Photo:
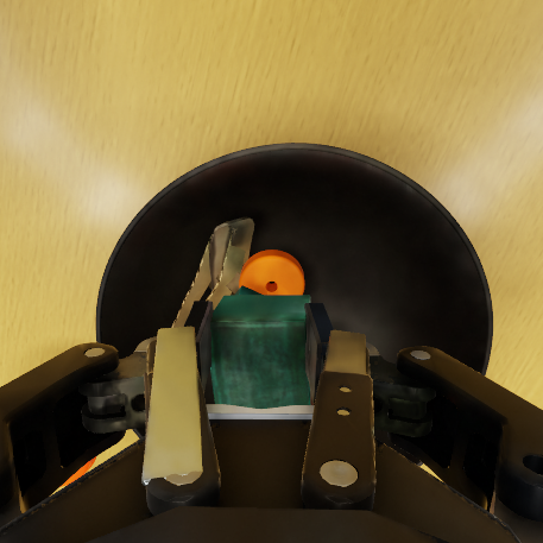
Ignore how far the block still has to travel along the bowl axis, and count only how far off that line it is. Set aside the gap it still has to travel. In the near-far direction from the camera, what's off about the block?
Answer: It's too near the camera.
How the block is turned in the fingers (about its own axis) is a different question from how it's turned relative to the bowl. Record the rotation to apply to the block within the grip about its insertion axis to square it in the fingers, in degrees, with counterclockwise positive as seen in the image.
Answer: -5.0°
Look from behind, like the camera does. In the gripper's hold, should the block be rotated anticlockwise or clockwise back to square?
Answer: It should be rotated clockwise by 5.0 degrees.
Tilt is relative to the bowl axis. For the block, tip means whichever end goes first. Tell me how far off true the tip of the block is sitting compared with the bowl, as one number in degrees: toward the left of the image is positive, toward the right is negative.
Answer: -3.4°
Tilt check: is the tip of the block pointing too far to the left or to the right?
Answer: right
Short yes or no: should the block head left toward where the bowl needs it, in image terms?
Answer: No
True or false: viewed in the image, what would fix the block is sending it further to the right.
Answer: True
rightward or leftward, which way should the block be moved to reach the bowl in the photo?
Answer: rightward
